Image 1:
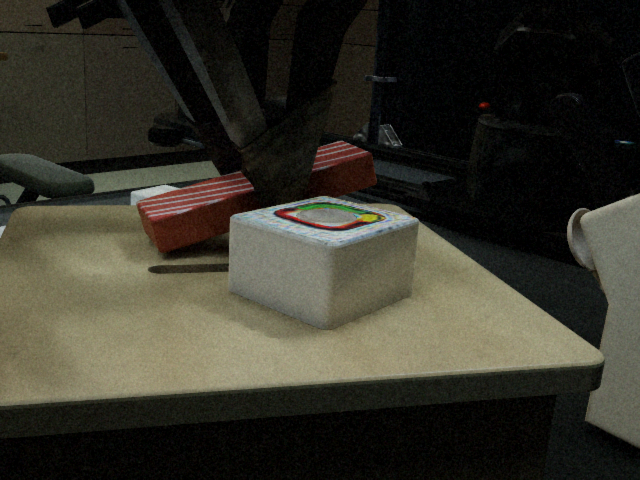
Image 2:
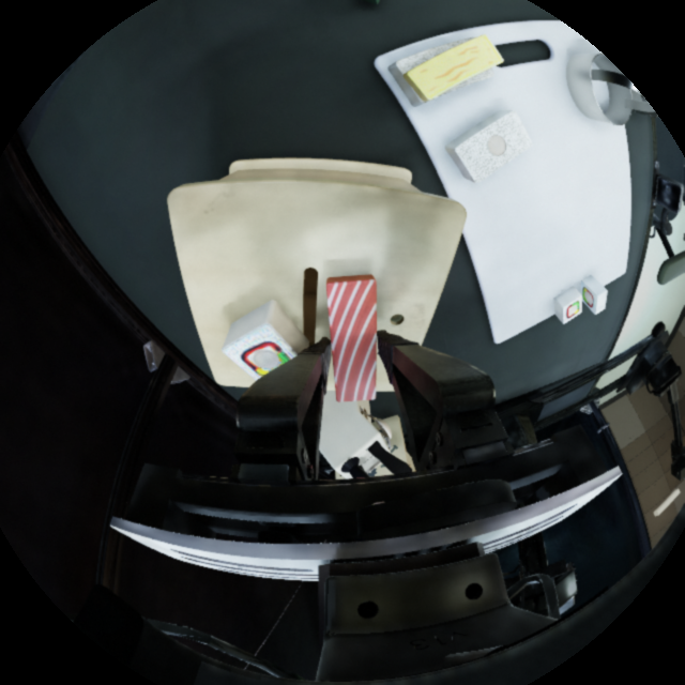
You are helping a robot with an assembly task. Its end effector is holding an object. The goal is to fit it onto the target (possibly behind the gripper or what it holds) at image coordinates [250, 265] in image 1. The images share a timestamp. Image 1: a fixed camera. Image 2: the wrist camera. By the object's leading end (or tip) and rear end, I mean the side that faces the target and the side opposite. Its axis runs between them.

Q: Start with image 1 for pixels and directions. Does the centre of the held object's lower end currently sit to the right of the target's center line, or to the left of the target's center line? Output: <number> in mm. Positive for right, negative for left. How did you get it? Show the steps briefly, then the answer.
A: Leading end at (261, 208), target at (250, 265)
Gap along the axis ≈ 11.3 mm
Pushed straight on, it lands at (260, 241)
Its miss has a component of 9.6 px right
Scale that way ≈ 3.16 px/mm
Offset = 9.6 / 3.16 = 3.0 mm
Final answer: 3.0
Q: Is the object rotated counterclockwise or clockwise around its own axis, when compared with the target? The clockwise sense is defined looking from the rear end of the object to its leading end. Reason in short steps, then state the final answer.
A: Across its leading end, its midline runs from (152, 243) to (362, 176)
Matched to the target, that would run from (149, 237) to (368, 180)
So it's rolled about 9° counterclockwise
Final answer: counterclockwise
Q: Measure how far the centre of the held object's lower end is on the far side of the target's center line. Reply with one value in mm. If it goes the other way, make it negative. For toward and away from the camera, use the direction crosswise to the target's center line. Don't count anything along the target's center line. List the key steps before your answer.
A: Image 1: leading end at (261, 208), target at (250, 265)
Image 2: leading end at (352, 339), target at (310, 314)
Let g be the gap along the axis, d the offset away from image 1's camera, and s the offset to the right in image 1
s ≈ 3.0 mm
In image 1 it looks 19.0 mm out along the axis: 0.95 g + 0.33 d = 19.0
In image 2 it looks 24.8 mm across the axis (right is positive): 0.99 d - 0.16 s = 24.8
Solving: g = 11.1 mm, d = 25.5 mm
Final answer: 25.5
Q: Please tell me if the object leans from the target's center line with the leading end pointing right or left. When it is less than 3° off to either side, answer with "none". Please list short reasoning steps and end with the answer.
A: Leading end at (261, 208)
10 mm back along its center line: (255, 180)
If it were straight, that would be at (263, 178)
The difference has a component of 7.5 px left
At about 3.08 px/mm, that's 7.5 / 3.08 = 2.4 mm
Its rear end leans asin(2.4 / 10) = 14° that way, so its leading end points right
Final answer: right
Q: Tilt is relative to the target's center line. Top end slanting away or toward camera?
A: toward
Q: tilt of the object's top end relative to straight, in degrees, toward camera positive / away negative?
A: +5°
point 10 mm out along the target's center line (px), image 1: (251, 234)
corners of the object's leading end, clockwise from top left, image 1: (144, 232), (347, 169), (378, 184), (160, 255)
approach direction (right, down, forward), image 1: [-0.06, 0.96, 0.29]
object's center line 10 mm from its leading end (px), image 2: (354, 347)
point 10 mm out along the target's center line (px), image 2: (309, 325)
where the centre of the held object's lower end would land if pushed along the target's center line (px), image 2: (351, 326)
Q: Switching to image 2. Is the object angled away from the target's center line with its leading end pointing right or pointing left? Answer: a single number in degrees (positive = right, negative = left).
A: 1
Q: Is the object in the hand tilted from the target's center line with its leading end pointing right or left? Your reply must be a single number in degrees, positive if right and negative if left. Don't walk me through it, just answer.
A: 1
